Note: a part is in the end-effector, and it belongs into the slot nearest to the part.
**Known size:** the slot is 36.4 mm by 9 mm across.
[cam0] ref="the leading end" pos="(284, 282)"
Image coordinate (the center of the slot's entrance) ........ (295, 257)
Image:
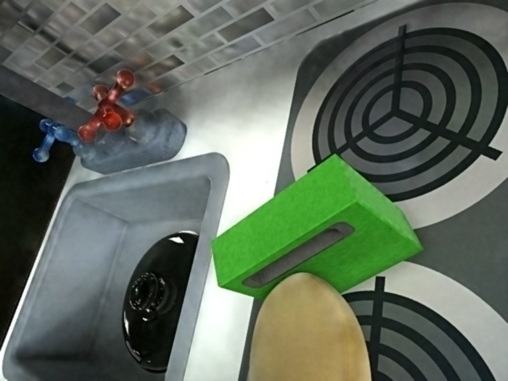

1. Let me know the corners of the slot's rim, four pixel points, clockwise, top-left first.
(247, 279), (332, 226), (346, 235), (264, 284)

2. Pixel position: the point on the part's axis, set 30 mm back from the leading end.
(304, 364)

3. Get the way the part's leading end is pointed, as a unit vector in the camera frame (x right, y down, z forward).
[-0.15, -0.66, 0.74]

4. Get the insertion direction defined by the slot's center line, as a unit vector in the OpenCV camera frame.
[-0.21, -0.75, 0.62]

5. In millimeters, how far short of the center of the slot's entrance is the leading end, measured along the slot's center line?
1.4 mm

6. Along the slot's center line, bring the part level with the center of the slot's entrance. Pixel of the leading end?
(283, 279)

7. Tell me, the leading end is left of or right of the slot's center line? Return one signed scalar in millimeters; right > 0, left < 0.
-6.2

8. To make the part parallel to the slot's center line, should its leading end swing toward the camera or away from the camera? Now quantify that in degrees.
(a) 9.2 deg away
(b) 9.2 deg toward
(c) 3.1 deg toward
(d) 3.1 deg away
b

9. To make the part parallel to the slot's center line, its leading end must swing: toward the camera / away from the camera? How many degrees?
Toward, 9.2 deg

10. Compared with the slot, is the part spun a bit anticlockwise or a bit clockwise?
anticlockwise

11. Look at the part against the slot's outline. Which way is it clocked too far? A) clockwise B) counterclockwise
B

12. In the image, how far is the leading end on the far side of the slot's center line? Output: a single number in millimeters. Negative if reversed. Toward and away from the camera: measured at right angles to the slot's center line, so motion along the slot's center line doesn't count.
13.3

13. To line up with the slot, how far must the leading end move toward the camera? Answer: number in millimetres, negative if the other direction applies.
13.3
